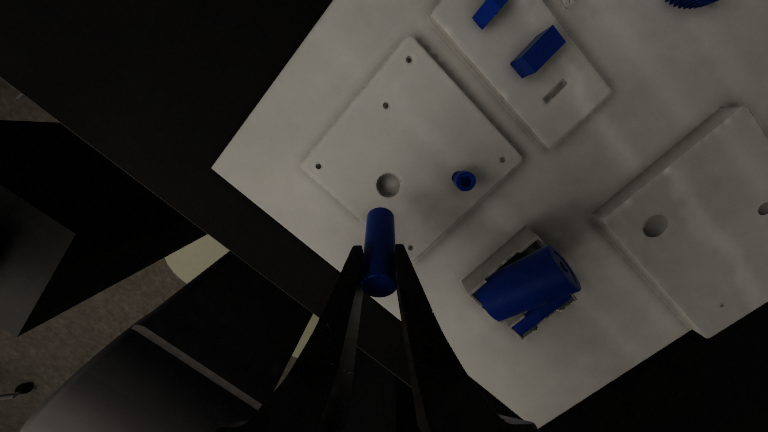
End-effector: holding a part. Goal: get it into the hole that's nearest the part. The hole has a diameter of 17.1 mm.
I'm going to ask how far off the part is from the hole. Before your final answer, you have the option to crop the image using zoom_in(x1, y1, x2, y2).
zoom_in(260, 140, 450, 330)
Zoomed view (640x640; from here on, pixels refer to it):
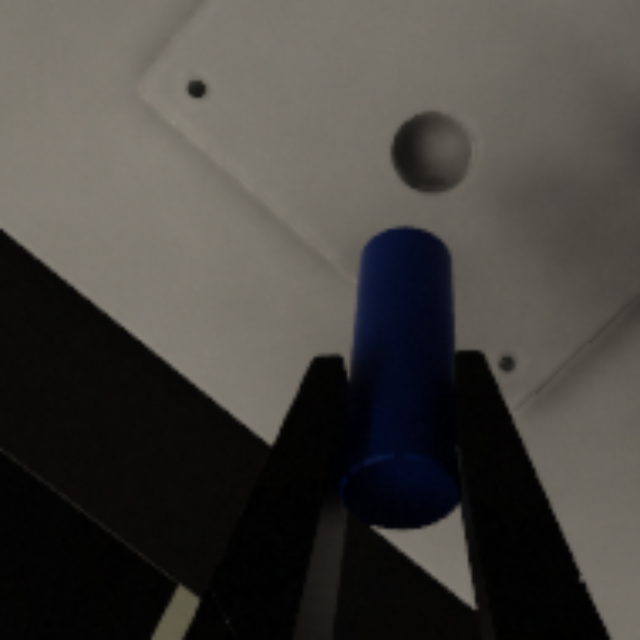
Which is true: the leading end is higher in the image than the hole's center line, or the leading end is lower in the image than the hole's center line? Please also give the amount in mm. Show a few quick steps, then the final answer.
Leading end at (405, 262), hole at (432, 153)
Gap along the axis ≈ 38.2 mm
Pushed straight in, it lands at (410, 210)
Its miss has a component of 56.9 px toward the bottom of the picture
Scale that way ≈ 4.6 px/mm
Offset = 56.9 / 4.6 = 12.4 mm
Final answer: 12.4 mm lower
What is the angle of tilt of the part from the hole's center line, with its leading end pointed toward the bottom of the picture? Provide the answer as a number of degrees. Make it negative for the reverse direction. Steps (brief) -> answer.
Leading end at (405, 262)
30 mm back along its center line: (402, 388)
If it were straight, that would be at (400, 324)
The difference has a component of 70.0 px toward the bottom of the picture
At about 6.39 px/mm, that's 70.0 / 6.39 = 11.0 mm
Its back end leans asin(11.0 / 30) = 22° that way, so its leading end points toward the top of the picture
Final answer: -22
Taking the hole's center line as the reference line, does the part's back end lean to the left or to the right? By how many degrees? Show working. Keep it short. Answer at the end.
Leading end at (405, 262)
30 mm back along its center line: (402, 388)
If it were straight, that would be at (400, 324)
The difference has a component of 1.5 px to the right
At about 6.91 px/mm, that's 1.5 / 6.91 = 0.2 mm
Its back end leans asin(0.2 / 30) = 0° that way
Final answer: 0°
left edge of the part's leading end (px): (359, 262)
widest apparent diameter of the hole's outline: 82 px
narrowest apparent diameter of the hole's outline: 80 px
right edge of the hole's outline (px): (473, 153)
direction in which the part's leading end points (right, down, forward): [0.00, -0.62, 0.79]
